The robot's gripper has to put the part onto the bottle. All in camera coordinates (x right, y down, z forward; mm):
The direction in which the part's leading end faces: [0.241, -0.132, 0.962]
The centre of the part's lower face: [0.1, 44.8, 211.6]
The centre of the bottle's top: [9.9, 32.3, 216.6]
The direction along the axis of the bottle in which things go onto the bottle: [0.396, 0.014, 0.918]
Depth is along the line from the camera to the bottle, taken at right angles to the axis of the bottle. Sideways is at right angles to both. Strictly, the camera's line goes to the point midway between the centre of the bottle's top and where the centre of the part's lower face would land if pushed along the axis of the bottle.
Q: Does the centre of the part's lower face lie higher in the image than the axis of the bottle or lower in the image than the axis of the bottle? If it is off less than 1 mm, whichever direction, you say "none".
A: lower

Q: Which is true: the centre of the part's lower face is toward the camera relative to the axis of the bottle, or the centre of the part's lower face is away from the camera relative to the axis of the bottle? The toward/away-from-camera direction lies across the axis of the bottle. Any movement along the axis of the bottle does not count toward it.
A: away

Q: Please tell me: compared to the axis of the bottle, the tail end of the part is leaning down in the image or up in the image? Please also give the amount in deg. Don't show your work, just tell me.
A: down, 11°

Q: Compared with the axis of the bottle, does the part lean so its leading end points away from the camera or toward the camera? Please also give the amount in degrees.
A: away, 5°
